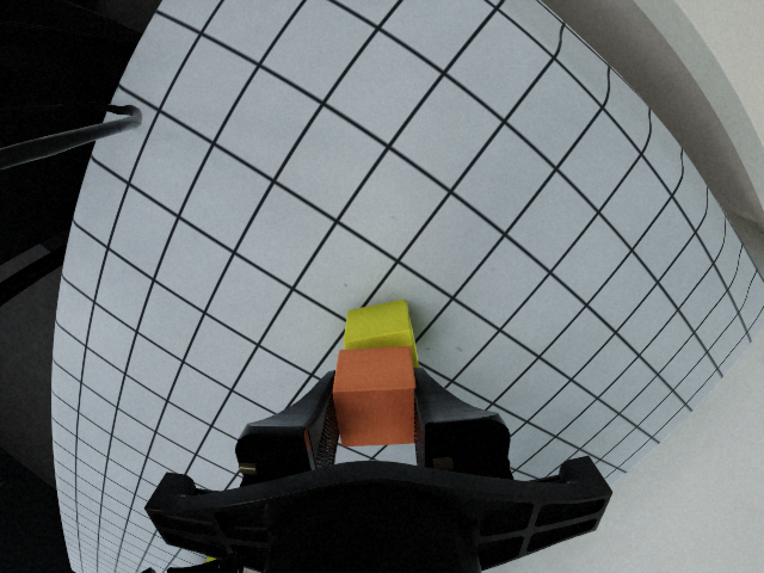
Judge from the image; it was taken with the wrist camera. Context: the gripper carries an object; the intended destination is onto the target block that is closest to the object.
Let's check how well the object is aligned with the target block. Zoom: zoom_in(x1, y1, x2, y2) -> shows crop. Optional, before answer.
zoom_in(300, 280, 460, 440)
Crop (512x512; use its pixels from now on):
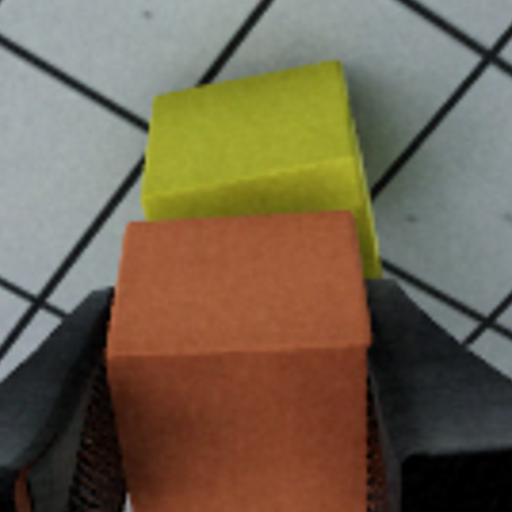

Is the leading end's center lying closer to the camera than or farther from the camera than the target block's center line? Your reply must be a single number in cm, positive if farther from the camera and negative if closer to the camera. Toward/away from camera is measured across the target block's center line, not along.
0.35

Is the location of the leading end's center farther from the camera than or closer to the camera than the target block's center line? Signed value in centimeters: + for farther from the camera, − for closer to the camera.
0.35

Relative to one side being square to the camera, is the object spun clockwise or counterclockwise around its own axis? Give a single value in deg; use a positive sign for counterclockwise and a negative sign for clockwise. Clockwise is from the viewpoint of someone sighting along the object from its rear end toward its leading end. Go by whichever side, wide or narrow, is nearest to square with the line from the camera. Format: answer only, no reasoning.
4

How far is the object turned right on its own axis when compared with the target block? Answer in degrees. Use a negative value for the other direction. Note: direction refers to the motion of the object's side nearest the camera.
9

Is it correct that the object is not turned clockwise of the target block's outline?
No

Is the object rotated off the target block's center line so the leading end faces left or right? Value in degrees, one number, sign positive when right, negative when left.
0

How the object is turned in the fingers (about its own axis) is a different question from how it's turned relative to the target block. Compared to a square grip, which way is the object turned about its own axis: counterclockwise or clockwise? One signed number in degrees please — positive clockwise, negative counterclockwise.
0
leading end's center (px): [246, 303]
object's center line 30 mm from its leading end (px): [246, 431]
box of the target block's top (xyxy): [137, 156, 392, 365]
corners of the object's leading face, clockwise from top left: [124, 218], [353, 206], [357, 378], [148, 388]
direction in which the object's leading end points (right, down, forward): [-0.01, -0.39, 0.92]
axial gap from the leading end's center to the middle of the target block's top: 0.45 cm
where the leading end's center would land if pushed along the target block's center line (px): [245, 285]
